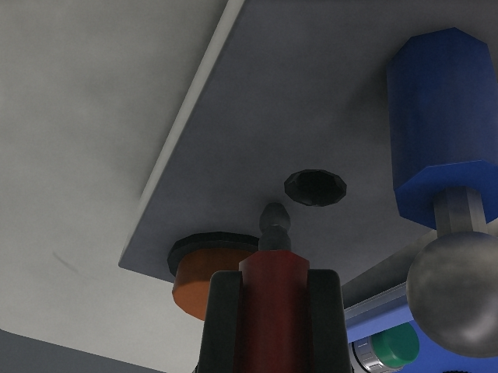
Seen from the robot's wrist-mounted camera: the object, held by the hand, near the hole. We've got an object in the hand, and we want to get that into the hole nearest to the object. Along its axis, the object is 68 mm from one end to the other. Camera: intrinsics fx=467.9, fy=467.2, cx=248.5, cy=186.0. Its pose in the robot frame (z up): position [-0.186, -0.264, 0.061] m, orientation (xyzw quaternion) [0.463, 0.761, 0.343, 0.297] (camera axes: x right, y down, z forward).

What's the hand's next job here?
Swing the object's tail end 6° to the left and 4° away from the viewer, pivoting on its leading end. Shift the object 10 mm to the right and 8 mm toward the viewer. Then slide it straight in.

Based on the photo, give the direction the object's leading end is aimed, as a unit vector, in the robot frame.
[0.11, -0.06, -0.99]

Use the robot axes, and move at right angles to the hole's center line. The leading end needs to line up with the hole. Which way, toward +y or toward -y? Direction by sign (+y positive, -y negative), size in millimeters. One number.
5

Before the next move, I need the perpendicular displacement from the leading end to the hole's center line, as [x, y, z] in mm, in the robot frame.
[-11.5, 5.2, 0.0]

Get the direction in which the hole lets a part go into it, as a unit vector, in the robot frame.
[0.00, 0.00, -1.00]

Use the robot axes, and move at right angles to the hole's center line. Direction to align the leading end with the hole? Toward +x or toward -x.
-x

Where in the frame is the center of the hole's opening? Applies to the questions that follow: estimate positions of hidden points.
x=315, y=188

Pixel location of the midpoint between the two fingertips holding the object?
x=274, y=298

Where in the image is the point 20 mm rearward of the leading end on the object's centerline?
x=274, y=275

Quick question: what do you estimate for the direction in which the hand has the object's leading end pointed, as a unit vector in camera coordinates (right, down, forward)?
[0.04, -0.76, 0.65]

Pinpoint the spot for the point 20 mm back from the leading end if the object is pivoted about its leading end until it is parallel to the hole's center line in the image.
x=266, y=278

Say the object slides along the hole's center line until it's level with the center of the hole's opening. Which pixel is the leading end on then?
x=275, y=204

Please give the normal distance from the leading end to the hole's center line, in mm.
13 mm
